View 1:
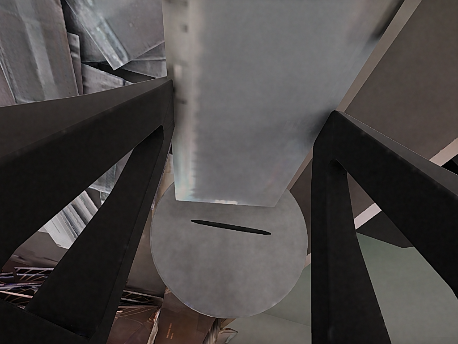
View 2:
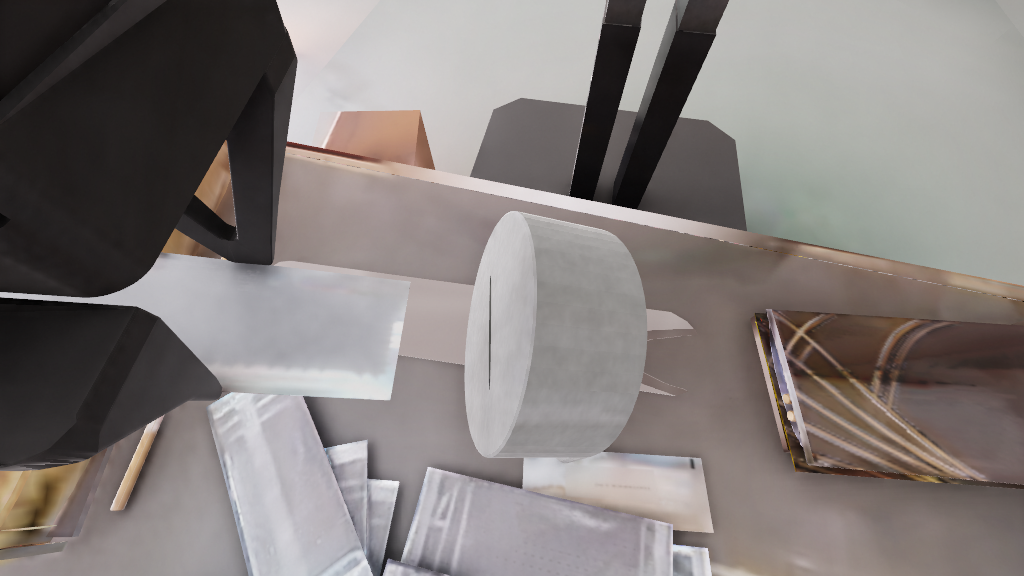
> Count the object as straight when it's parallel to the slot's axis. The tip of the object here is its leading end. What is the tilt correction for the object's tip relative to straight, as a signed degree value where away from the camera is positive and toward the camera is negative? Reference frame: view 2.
+5°
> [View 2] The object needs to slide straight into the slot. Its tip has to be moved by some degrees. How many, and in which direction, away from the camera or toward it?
5 degrees, away from the camera.
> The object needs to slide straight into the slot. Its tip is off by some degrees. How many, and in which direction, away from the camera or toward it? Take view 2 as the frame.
5 degrees, toward the camera.
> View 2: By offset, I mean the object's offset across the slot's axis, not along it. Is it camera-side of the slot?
Yes.
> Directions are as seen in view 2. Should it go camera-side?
No.
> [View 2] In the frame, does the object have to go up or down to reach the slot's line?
It has to go up in the frame.
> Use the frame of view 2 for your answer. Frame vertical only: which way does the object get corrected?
Toward the top
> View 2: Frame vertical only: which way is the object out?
Toward the bottom
